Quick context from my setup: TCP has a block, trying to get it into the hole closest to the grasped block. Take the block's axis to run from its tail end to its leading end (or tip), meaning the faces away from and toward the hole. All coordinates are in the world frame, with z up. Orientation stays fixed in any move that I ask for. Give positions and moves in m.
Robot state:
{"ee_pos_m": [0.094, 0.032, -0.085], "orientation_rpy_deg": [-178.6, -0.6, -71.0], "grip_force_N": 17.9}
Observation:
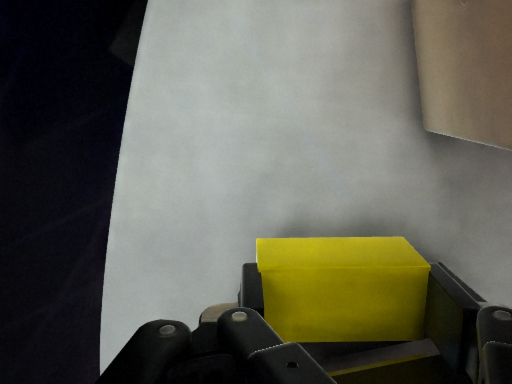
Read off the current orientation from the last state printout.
[-178.6, -0.6, -71.0]
